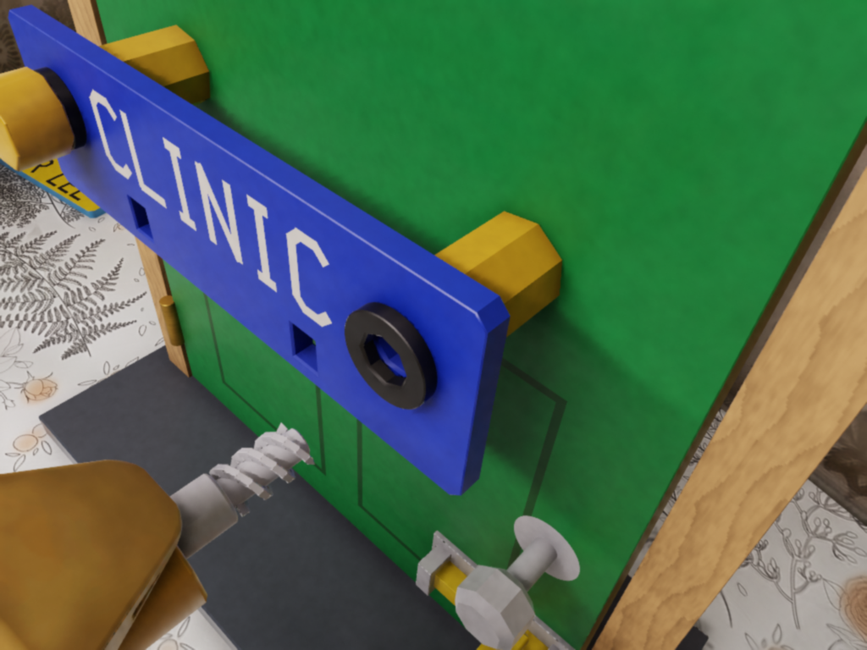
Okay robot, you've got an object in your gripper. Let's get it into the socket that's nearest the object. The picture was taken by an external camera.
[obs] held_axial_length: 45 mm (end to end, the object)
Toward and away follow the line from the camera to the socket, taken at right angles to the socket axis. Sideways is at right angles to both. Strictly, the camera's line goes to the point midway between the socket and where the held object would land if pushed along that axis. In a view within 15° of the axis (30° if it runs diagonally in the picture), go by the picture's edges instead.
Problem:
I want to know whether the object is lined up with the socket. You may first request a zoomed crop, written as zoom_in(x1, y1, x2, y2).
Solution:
zoom_in(120, 270, 480, 630)
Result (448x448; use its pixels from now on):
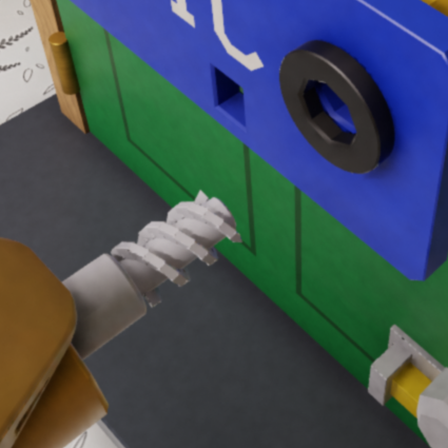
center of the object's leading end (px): x=225, y=212
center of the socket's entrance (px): x=326, y=114
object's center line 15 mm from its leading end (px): x=139, y=273
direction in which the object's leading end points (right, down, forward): [0.72, -0.49, 0.48]
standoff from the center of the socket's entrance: 24 mm
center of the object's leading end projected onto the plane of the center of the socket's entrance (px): x=338, y=129
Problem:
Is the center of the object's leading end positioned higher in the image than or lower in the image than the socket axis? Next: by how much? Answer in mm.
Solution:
3 mm lower
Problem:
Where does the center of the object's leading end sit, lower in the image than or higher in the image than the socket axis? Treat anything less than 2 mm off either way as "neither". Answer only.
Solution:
lower
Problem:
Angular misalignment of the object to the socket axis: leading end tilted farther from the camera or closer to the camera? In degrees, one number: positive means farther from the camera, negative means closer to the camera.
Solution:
-5
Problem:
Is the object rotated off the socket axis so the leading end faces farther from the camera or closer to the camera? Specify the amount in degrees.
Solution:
5 deg closer
